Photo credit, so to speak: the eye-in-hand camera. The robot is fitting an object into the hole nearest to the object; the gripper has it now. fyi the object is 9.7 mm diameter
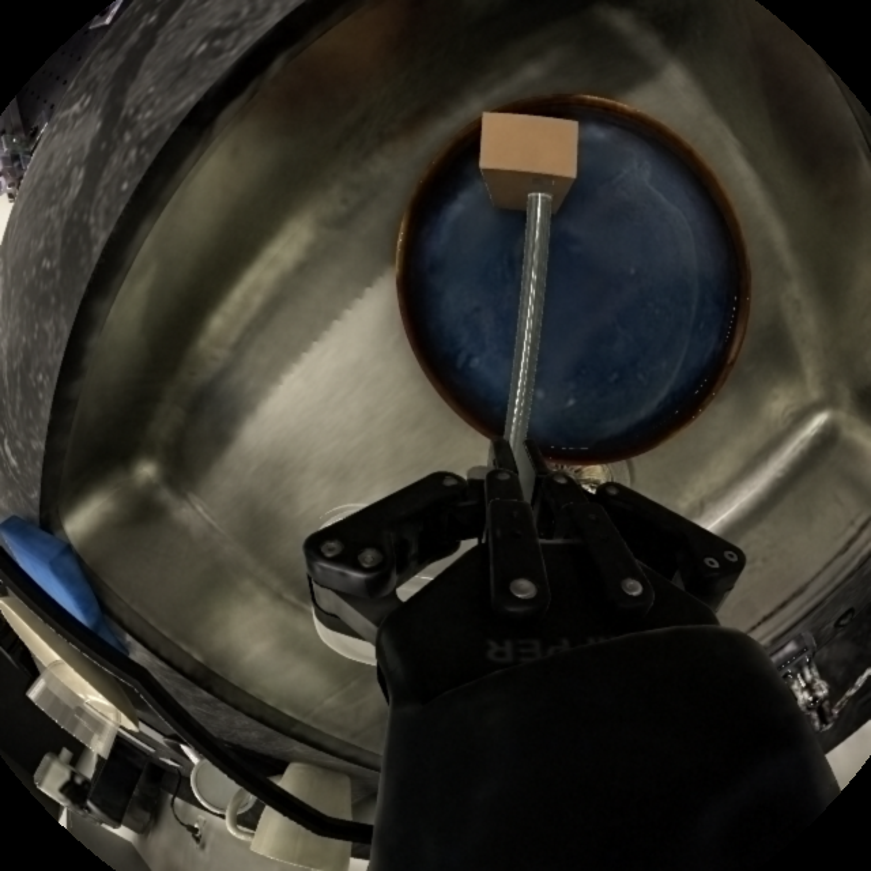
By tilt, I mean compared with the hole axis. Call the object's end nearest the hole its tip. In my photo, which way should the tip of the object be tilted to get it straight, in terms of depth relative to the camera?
Toward the camera
